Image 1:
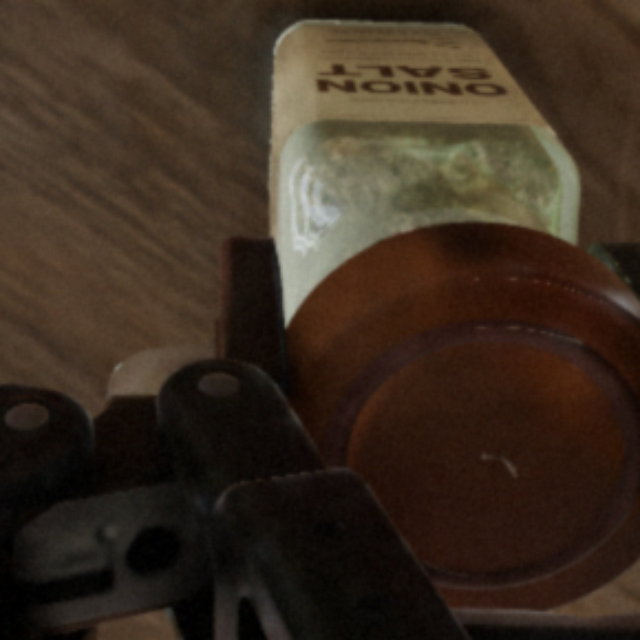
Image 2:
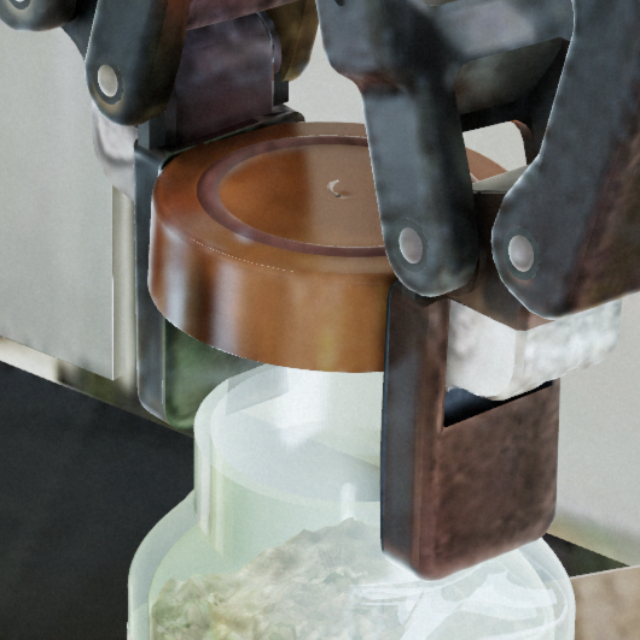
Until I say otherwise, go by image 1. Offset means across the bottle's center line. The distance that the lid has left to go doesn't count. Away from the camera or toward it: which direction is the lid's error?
Toward the camera.
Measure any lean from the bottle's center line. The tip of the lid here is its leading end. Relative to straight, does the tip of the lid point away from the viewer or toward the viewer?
toward
